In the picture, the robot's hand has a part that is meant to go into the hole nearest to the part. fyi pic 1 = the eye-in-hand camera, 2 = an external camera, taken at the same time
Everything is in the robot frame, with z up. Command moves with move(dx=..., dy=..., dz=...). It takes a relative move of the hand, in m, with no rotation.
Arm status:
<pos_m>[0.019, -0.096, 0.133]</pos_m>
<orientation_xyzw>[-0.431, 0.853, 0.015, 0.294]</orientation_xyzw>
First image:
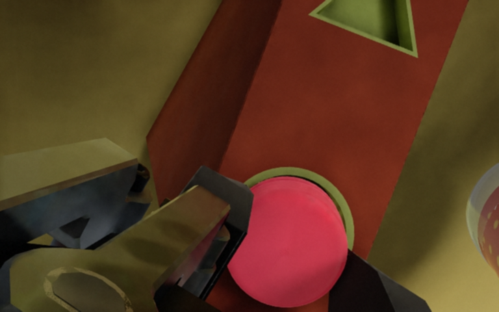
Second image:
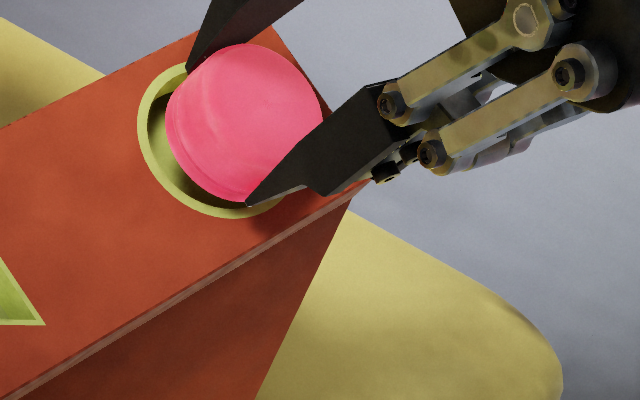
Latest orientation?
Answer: [-0.431, 0.853, 0.015, 0.294]
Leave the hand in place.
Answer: move(dx=0.000, dy=0.000, dz=0.000)
